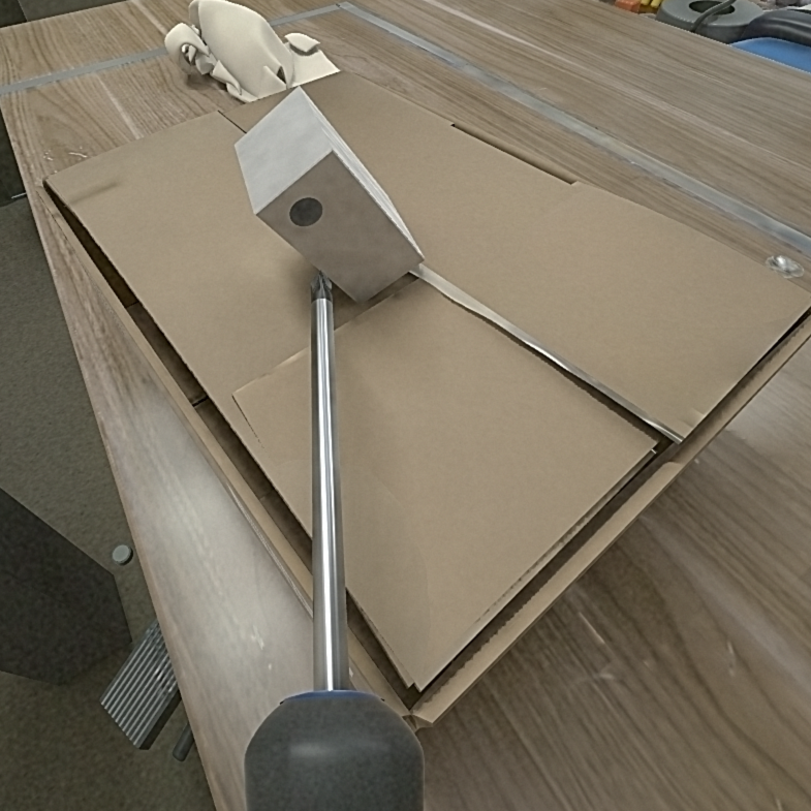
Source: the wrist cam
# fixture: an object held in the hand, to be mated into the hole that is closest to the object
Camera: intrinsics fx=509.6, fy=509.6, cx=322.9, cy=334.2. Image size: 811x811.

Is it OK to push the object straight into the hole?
Not yet. Swing the object's tail end 13° right and 4° away from the camera, pivoting on its leading end. Shift the object 2 mm right and 7 mm towards the camera. Then slide it straight in.
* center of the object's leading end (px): (320,272)
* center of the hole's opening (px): (306,212)
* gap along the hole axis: 20 mm
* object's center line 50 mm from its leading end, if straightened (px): (374,413)
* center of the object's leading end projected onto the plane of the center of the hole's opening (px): (305,231)
